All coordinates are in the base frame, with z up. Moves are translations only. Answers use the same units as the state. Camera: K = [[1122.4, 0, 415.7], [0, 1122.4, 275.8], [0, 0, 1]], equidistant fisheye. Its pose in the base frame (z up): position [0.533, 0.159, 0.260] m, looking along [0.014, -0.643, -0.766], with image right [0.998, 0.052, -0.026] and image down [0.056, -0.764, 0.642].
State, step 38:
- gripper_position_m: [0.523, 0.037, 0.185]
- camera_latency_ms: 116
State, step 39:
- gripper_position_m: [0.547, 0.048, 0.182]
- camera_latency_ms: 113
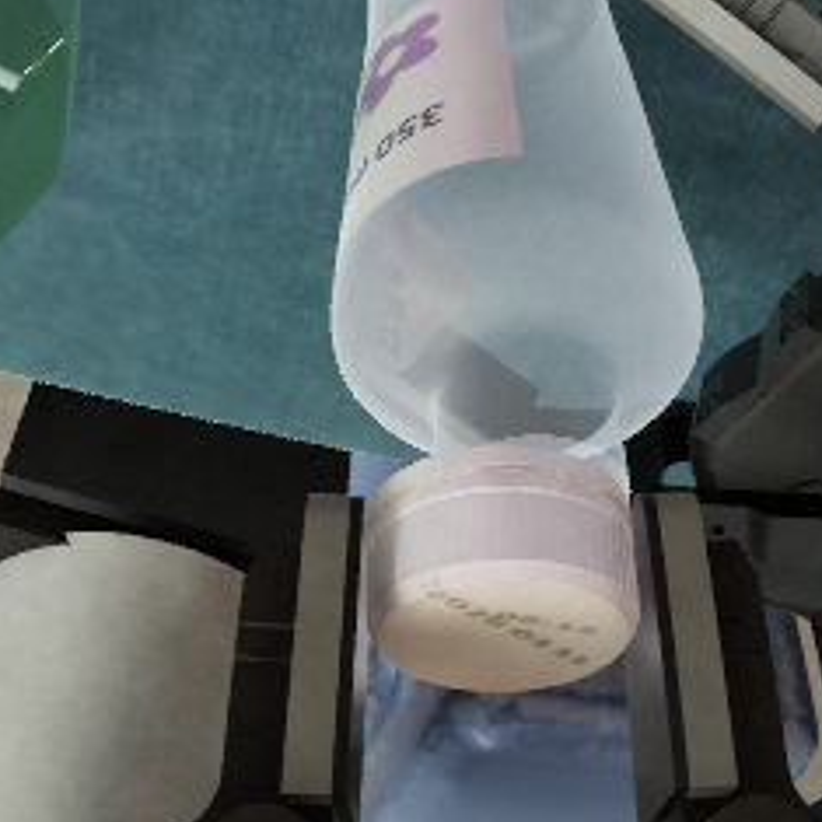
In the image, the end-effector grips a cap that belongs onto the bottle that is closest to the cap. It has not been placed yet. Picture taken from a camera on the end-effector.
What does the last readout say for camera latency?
113 ms
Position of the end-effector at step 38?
[0.523, 0.037, 0.185]
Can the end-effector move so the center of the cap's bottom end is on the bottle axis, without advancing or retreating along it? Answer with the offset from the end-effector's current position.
[0.004, 0.000, 0.000]
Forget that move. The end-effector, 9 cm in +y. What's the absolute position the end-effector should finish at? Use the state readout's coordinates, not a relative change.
[0.547, 0.138, 0.182]
